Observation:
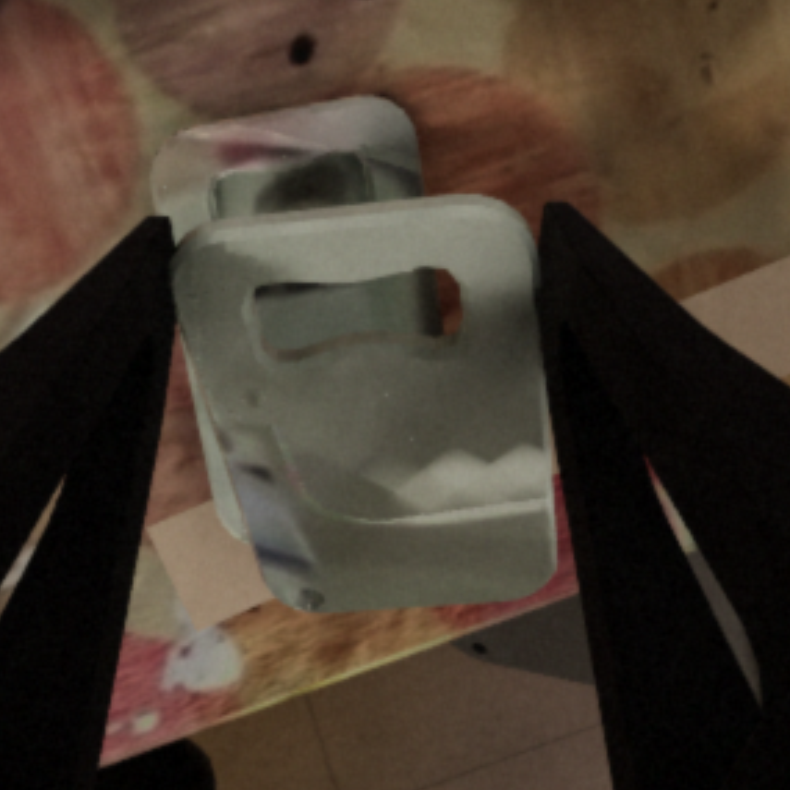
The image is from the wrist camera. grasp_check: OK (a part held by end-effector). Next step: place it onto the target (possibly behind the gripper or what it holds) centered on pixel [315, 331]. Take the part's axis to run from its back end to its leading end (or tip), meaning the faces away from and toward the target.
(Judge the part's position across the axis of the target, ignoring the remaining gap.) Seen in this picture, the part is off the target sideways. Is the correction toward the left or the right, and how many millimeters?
Toward the left, 7.1 mm

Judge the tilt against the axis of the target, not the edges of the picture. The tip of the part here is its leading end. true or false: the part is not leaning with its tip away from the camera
true

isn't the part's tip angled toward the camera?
yes

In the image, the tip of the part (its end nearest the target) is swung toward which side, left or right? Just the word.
right

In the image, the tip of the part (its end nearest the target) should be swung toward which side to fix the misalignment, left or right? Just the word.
left

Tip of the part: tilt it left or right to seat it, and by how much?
Left by 13°
